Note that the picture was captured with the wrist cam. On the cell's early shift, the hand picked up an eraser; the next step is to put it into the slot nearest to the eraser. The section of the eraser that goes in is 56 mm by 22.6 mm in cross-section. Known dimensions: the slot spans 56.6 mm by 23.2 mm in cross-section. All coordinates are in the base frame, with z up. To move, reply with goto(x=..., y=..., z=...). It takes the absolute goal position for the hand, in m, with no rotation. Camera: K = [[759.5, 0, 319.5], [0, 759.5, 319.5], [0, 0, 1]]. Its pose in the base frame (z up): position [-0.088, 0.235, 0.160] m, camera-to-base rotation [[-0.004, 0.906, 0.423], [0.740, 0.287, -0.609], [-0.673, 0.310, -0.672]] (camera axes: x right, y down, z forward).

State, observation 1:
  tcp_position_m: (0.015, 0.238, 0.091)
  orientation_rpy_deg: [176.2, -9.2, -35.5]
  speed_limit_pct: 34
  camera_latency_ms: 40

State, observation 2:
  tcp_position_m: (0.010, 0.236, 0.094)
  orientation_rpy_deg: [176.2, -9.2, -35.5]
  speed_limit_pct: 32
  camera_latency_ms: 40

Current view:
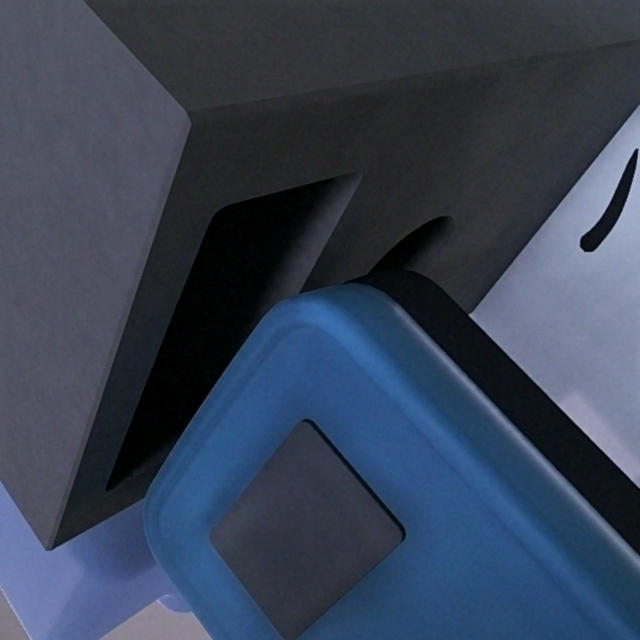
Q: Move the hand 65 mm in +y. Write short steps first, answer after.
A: Now at (0.010, 0.236, 0.094)
Move by (0.000, 0.065, 0.000)
x: 0.010 + 0.000 = 0.010
y: 0.236 + 0.065 = 0.301
z: 0.094 + 0.000 = 0.094
Answer: goto(x=0.010, y=0.301, z=0.094)
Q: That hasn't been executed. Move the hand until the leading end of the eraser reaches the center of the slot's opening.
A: goto(x=0.001, y=0.239, z=0.101)
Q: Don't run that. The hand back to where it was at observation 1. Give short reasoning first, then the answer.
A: Now at (0.010, 0.236, 0.094)
Move by (0.005, 0.002, -0.003)
x: 0.010 + 0.005 = 0.015
y: 0.236 + 0.002 = 0.238
z: 0.094 - 0.003 = 0.091
Answer: goto(x=0.015, y=0.238, z=0.091)
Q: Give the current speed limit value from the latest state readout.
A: 32%
